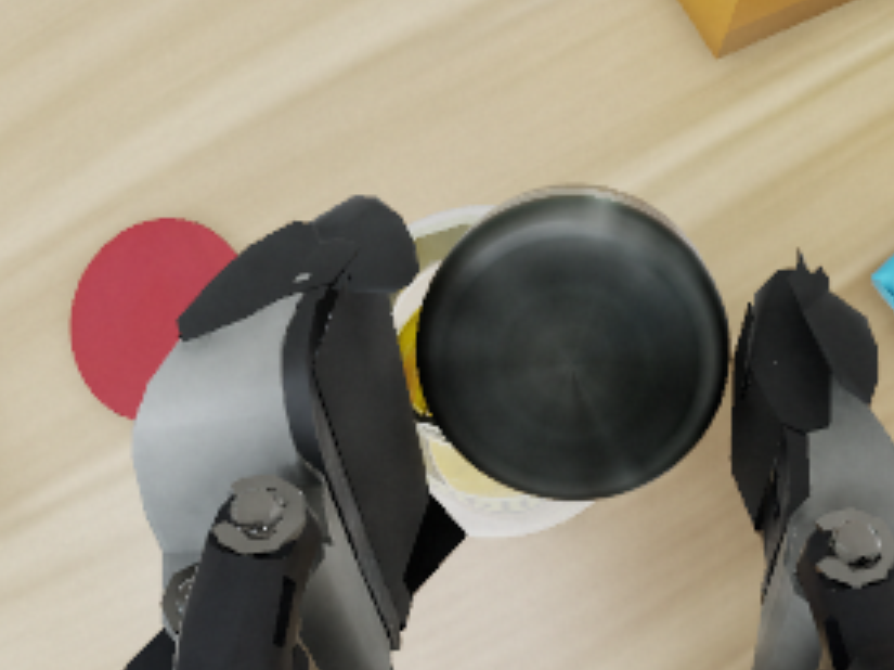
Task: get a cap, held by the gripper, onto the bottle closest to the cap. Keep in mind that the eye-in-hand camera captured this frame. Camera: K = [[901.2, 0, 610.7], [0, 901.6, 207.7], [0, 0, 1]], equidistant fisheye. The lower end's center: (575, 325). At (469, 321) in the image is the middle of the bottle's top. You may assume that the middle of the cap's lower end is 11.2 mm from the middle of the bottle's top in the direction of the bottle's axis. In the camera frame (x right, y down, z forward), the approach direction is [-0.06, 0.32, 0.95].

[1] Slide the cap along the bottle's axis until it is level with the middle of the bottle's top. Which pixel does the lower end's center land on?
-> (573, 338)
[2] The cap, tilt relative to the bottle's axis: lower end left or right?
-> Right
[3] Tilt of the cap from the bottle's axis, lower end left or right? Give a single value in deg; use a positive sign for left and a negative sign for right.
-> -2.4
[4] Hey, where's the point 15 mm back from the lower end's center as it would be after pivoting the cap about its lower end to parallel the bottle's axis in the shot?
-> (578, 302)
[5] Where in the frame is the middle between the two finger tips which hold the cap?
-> (579, 309)
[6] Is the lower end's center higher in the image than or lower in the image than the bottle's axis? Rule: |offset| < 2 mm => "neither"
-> Lower
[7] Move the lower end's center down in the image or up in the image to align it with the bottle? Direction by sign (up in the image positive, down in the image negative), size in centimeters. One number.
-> 0.24
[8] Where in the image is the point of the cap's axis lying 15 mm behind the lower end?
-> (572, 353)
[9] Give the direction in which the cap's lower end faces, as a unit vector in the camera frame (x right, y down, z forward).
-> [-0.01, -0.12, 0.99]
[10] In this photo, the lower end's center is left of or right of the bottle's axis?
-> Right
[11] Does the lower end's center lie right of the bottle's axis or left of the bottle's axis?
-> Right
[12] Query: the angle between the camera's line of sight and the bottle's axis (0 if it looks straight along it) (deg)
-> 12.5°
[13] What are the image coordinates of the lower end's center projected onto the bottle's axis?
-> (462, 306)
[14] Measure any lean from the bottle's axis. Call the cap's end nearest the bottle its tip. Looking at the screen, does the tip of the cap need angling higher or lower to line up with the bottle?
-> Lower
